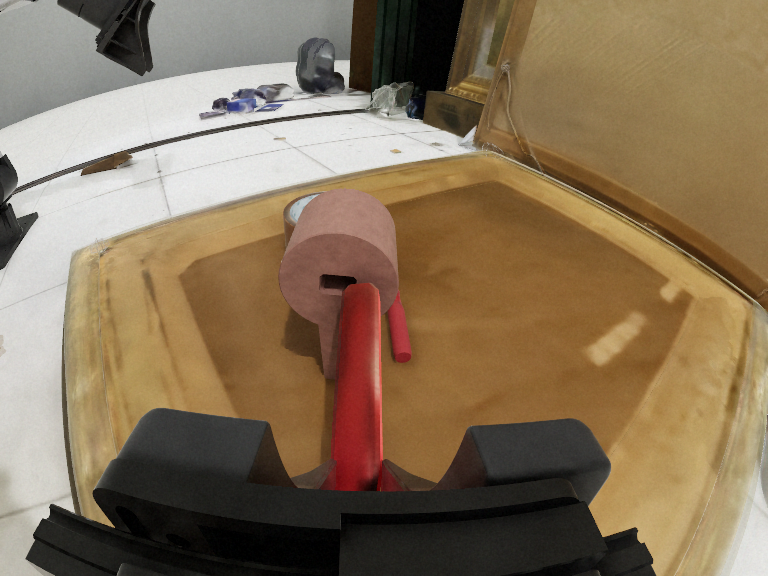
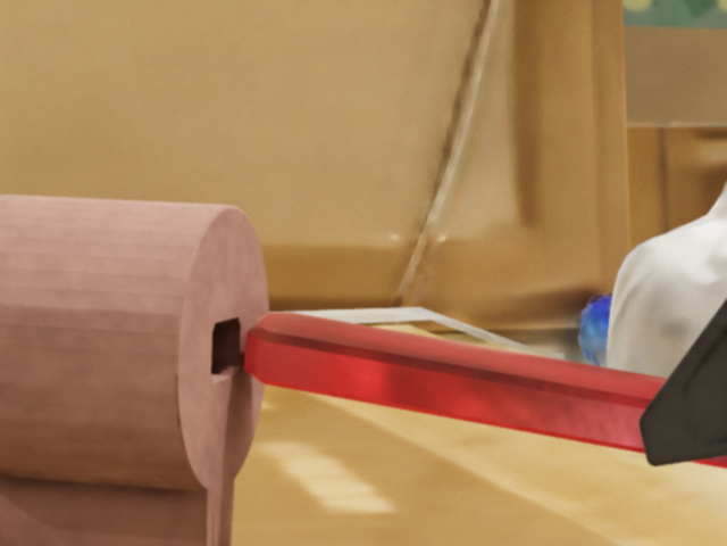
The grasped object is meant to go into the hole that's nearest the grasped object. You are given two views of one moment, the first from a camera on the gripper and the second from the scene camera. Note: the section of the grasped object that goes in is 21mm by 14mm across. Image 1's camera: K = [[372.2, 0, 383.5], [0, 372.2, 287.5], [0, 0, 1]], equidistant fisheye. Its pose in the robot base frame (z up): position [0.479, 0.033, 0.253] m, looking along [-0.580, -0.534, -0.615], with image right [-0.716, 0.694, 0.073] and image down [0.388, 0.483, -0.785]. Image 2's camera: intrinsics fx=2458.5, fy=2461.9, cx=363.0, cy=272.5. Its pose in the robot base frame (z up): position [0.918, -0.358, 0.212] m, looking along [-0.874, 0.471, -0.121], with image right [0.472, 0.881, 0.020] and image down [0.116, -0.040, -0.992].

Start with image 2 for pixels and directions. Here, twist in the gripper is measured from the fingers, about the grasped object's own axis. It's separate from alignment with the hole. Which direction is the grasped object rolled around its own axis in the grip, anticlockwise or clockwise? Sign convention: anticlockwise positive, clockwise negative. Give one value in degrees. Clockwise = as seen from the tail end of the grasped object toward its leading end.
10
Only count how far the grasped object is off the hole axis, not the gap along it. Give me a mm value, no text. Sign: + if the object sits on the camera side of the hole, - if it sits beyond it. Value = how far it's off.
-14.1
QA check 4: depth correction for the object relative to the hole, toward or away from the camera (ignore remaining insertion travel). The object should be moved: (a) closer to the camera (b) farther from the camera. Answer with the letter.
a
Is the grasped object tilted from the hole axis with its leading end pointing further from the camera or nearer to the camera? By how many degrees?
2° nearer
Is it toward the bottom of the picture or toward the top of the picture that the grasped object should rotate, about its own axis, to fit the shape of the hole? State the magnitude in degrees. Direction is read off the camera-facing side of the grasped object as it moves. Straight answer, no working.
12° up
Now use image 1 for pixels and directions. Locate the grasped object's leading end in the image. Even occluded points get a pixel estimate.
(361, 289)
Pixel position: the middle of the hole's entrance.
(337, 285)
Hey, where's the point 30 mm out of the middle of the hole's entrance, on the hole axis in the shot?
(332, 320)
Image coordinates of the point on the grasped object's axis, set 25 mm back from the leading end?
(360, 322)
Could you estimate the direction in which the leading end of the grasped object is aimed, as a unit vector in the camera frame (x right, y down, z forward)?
[-0.01, -0.70, 0.71]
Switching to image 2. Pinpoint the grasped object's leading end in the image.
(252, 343)
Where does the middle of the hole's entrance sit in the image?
(226, 349)
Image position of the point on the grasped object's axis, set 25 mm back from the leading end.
(347, 360)
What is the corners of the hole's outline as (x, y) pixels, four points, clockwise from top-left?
(212, 323), (240, 316), (239, 374), (210, 384)
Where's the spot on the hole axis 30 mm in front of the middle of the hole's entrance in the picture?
(342, 357)
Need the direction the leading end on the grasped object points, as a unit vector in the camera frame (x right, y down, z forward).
[-0.96, -0.17, 0.24]
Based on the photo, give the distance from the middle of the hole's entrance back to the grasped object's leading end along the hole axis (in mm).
2.3
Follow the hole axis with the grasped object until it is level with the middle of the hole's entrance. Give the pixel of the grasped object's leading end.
(244, 342)
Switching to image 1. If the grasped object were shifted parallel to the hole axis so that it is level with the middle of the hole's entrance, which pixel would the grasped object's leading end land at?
(361, 287)
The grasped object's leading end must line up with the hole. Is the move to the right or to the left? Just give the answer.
Left
